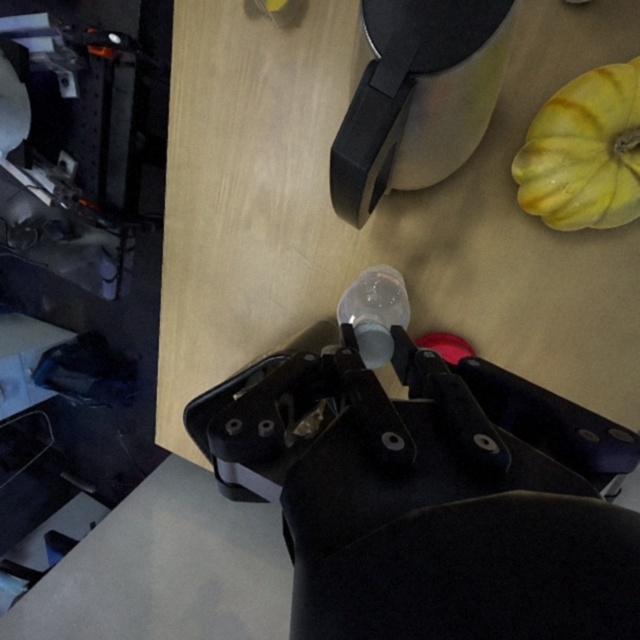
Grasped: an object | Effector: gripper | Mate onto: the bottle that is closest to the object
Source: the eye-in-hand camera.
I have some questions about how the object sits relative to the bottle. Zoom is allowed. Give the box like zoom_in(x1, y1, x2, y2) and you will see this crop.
zoom_in(320, 280, 420, 380)
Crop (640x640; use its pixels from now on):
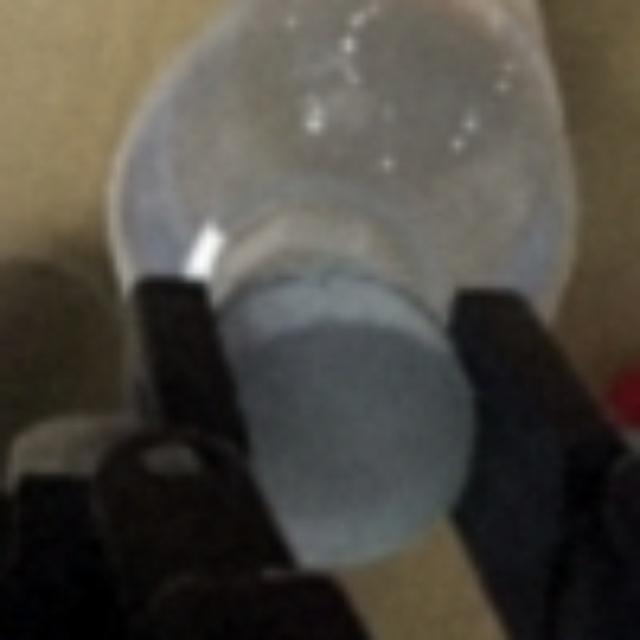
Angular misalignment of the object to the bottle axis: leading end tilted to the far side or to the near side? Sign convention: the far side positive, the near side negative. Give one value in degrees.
-1
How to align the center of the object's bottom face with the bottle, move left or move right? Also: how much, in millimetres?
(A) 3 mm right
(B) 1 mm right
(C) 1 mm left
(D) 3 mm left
D
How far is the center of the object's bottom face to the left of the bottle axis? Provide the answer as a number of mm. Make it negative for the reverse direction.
-3
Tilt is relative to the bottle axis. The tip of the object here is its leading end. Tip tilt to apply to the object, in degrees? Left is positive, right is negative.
-15°
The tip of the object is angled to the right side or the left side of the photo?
It is angled to the left side.
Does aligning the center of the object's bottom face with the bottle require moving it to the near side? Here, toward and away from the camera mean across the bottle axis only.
no
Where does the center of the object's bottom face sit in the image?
[315, 390]
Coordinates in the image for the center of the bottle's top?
[303, 330]
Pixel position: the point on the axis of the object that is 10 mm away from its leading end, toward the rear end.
[332, 436]
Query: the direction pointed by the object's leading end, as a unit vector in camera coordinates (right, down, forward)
[0.01, -0.37, 0.93]
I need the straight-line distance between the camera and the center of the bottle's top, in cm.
19.4 cm
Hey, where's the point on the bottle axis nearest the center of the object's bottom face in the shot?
[284, 395]
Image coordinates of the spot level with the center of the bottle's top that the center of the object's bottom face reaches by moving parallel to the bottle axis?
[331, 325]
